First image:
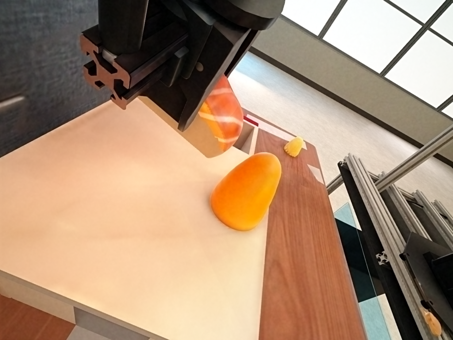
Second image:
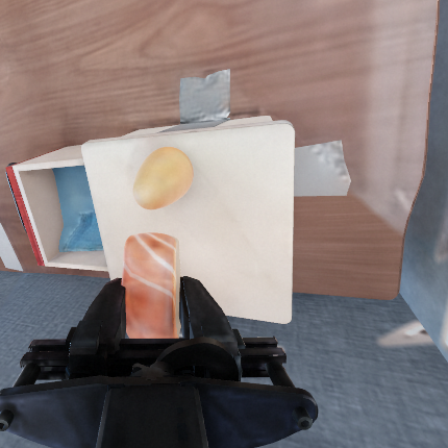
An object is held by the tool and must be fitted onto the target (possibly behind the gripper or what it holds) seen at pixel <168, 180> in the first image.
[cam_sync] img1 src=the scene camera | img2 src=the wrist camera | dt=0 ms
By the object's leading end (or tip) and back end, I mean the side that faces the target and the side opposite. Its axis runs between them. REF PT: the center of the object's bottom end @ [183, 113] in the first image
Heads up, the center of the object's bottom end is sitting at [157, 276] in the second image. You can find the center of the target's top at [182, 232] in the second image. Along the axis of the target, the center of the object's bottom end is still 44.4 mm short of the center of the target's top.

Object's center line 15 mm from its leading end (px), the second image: [151, 287]
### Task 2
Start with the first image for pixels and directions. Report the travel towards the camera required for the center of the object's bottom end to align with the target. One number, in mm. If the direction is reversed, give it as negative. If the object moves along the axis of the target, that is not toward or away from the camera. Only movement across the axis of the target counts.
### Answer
6.7
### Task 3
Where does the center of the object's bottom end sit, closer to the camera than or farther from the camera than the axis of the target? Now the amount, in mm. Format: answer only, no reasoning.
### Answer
6.7 mm farther
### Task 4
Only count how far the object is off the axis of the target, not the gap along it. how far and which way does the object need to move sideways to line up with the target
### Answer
4.7 mm right
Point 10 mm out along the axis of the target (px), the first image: [172, 170]
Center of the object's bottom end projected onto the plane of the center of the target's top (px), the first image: [163, 171]
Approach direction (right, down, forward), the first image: [-0.41, 0.67, 0.62]
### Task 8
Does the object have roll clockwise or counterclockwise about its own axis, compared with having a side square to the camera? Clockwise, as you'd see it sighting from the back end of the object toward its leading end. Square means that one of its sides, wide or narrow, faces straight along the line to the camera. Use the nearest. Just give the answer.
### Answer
Clockwise
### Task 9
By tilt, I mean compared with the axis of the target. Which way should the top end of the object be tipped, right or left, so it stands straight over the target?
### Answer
It should be tipped left.
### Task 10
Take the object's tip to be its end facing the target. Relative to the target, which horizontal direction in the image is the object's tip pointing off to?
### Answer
Left
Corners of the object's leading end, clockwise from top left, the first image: [121, 87], [156, 66], [227, 133], [211, 163]
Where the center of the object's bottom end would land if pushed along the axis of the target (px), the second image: [176, 238]
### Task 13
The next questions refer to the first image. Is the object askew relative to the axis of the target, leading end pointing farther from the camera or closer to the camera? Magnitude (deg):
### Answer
11 degrees farther
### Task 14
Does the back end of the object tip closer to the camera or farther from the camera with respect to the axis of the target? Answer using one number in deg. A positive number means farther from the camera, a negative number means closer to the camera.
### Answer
-11
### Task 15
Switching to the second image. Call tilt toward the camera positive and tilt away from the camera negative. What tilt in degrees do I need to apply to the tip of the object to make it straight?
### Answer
+19°
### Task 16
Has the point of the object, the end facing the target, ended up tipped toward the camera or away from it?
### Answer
Away from it
